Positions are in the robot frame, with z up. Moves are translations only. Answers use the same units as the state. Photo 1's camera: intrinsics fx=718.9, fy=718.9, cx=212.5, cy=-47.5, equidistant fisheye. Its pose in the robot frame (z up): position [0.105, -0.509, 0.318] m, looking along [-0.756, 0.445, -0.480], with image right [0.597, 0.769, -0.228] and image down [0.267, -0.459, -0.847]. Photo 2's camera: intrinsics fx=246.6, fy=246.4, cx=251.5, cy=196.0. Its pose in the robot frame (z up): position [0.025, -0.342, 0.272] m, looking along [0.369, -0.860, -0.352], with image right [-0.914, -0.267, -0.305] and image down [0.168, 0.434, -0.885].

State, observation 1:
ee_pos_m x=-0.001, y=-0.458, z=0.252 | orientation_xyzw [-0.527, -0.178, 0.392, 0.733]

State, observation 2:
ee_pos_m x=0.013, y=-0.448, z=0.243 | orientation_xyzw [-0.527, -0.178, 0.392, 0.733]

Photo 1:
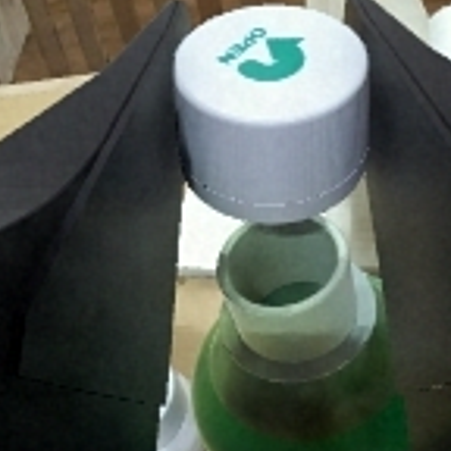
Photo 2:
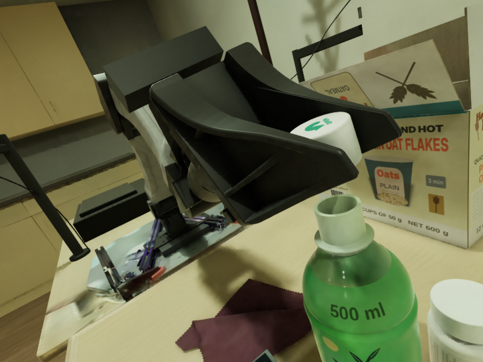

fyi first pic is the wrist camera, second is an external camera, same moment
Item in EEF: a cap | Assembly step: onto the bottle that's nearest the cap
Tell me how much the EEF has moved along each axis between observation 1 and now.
x=0.014, y=0.010, z=-0.009
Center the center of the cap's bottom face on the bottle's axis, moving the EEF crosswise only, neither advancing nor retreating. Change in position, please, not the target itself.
x=0.001, y=-0.004, z=0.000
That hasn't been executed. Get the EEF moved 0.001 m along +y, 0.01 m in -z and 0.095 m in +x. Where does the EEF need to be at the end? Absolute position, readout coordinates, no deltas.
x=0.108, y=-0.447, z=0.233
